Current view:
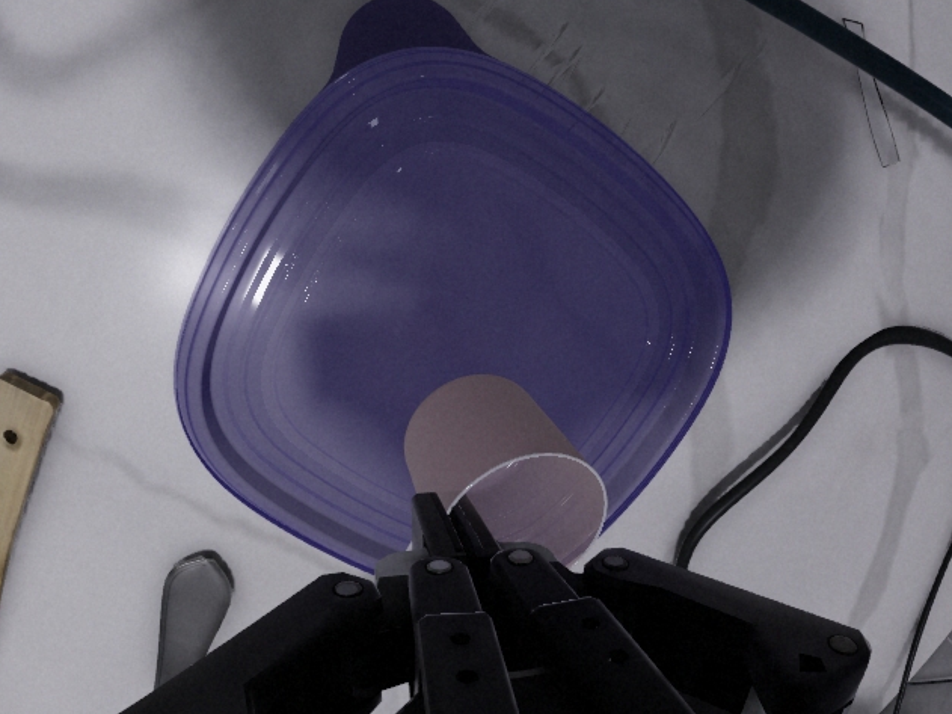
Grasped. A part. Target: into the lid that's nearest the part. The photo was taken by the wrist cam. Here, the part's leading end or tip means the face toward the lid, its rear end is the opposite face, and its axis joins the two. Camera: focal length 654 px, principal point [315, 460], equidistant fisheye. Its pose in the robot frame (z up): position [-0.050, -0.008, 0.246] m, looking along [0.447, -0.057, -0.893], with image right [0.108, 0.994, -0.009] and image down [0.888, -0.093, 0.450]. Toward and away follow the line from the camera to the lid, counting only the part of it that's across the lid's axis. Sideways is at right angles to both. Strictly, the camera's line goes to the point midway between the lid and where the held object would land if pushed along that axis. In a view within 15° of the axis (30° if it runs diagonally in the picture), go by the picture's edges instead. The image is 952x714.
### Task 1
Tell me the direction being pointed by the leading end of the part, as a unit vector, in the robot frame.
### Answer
[-0.13, -0.10, -0.99]

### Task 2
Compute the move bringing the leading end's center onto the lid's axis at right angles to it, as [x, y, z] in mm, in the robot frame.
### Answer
[-20.7, 3.0, 0.0]

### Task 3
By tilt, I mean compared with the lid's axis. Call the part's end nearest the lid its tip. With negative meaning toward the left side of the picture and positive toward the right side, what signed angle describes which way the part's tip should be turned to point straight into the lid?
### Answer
+2°

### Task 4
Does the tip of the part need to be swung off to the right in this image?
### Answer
Yes.

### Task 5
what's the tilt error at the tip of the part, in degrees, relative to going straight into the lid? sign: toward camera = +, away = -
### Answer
+10°

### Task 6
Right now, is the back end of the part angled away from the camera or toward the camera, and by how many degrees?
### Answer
Away from the camera, 10 degrees

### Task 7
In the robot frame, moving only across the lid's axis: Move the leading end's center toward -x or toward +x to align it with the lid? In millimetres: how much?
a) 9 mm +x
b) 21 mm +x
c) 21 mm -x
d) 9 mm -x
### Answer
c

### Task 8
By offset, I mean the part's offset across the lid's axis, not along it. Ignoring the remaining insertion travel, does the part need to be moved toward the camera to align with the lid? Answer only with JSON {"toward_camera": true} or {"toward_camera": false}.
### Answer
{"toward_camera": true}

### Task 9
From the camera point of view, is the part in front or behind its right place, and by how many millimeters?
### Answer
Behind, 17 mm

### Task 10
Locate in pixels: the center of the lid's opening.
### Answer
[475, 366]

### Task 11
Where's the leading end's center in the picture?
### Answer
[470, 433]

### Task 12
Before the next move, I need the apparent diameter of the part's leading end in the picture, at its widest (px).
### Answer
135

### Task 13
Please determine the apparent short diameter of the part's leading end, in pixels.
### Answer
109

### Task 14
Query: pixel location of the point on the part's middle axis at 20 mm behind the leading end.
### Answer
[490, 469]

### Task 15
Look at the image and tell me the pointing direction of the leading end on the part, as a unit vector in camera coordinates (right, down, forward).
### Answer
[-0.11, -0.55, 0.83]

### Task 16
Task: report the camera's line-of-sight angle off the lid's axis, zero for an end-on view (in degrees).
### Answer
23

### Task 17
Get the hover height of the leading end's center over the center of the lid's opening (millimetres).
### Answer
4

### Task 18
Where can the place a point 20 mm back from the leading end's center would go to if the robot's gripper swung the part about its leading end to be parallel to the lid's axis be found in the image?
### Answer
[484, 462]

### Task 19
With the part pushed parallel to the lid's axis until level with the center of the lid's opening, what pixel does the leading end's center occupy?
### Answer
[467, 428]

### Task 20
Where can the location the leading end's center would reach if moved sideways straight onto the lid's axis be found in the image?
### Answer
[478, 370]

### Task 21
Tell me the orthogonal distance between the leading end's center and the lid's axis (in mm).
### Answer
21

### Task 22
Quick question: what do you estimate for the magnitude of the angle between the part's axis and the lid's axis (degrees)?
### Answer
10
